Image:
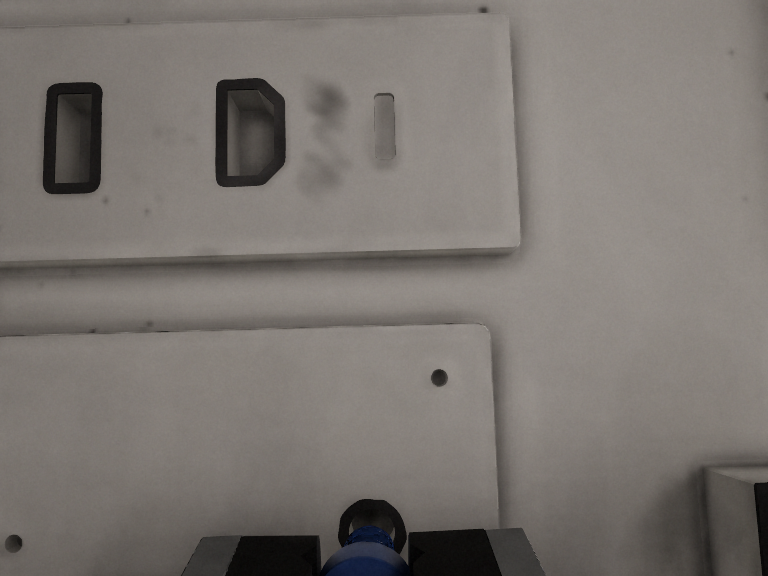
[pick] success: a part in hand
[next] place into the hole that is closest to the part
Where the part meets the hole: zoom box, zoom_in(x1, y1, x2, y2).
zoom_in(290, 426, 440, 576)
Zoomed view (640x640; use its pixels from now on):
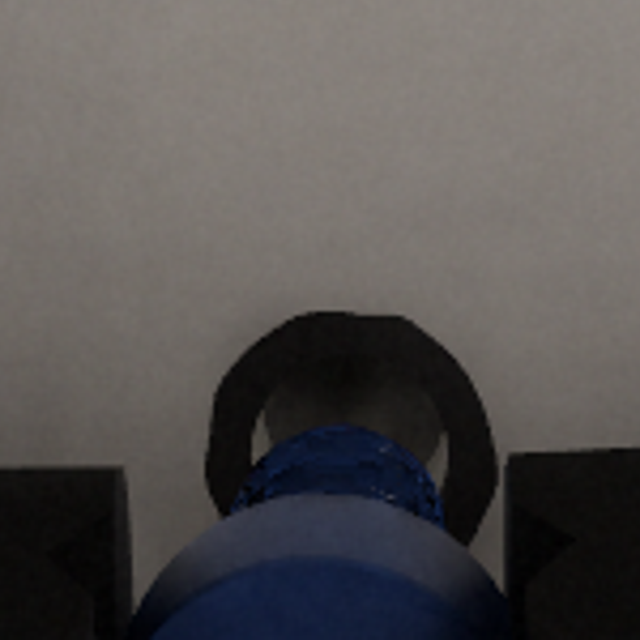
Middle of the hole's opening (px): (349, 456)
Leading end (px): (338, 534)
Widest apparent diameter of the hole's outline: 206 px
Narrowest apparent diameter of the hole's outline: 196 px
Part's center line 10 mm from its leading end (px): (331, 609)
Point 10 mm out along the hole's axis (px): (343, 516)
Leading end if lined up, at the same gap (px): (335, 595)
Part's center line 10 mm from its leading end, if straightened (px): (329, 615)
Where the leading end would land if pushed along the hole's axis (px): (352, 406)
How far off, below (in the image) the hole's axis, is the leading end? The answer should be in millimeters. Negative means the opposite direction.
-2.2
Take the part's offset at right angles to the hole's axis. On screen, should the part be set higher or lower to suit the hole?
lower
